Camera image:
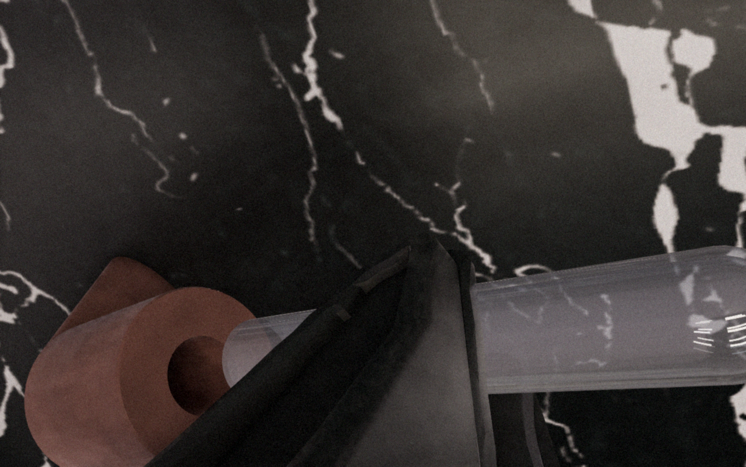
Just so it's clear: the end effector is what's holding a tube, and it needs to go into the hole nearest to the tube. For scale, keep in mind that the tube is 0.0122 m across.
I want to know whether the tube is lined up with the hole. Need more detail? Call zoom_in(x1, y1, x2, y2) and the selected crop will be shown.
zoom_in(130, 207, 390, 467)
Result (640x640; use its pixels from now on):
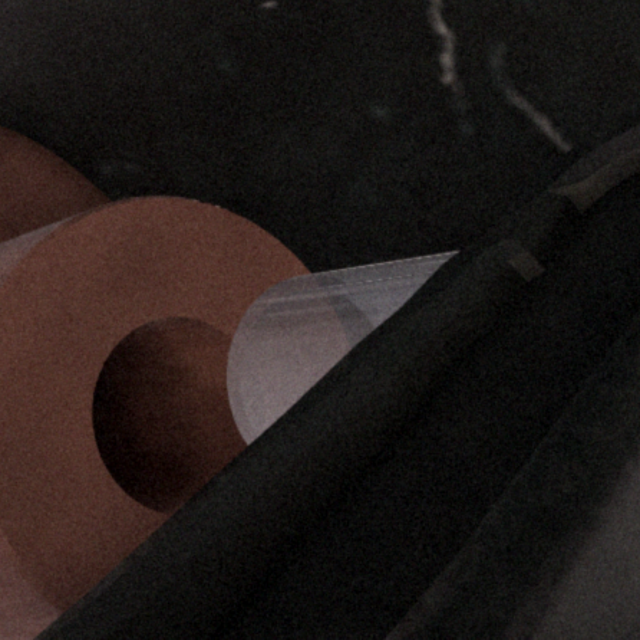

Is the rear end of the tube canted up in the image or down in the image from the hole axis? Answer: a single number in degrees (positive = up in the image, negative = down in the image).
-4

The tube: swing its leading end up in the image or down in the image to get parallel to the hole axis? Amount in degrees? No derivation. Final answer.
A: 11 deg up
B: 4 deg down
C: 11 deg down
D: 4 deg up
B

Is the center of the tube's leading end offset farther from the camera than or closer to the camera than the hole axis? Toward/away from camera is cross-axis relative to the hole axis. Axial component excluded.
Closer

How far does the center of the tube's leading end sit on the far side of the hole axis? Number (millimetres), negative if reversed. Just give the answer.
-1.9
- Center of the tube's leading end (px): (315, 377)
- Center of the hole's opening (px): (181, 414)
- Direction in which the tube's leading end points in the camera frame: [-0.66, 0.16, 0.74]
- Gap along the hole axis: 19.0 mm
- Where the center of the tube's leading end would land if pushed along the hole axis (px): (155, 413)
